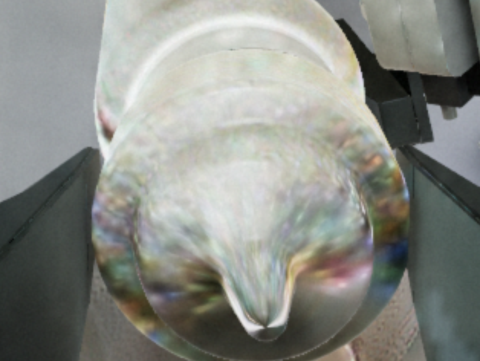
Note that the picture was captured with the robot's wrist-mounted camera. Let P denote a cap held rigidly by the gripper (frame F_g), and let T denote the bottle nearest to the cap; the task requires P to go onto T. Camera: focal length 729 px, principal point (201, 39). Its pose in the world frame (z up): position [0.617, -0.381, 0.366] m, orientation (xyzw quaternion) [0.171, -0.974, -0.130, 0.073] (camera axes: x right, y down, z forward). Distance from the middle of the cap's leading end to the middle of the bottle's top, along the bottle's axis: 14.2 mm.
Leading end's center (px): (247, 185)
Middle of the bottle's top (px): (248, 155)
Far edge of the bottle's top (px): (281, 252)
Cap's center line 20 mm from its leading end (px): (250, 234)
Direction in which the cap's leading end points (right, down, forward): [0.03, -0.25, 0.97]
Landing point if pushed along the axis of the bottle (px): (237, 156)

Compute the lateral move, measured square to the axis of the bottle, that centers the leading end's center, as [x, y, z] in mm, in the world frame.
[-2.2, -0.8, 0.0]

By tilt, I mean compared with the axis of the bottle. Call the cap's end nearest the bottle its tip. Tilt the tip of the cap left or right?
Left

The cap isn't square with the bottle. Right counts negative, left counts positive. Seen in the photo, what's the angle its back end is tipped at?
7°

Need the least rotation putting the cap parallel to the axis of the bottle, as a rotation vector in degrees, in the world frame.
[1, -8, 0]

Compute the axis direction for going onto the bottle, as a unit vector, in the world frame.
[0.00, 0.00, -1.00]

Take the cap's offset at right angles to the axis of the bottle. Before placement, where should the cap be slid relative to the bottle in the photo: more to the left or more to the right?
It should be slid more to the right.

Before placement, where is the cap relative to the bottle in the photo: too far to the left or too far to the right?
It's too far to the left.

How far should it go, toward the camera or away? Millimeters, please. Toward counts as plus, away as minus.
-0.8 mm

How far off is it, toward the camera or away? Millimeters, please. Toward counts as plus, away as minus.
+0.8 mm

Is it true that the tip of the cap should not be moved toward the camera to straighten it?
No

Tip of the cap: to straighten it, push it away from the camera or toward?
Toward

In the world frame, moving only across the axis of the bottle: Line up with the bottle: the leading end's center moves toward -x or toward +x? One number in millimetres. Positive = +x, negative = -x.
-2.2
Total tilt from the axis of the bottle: 8°
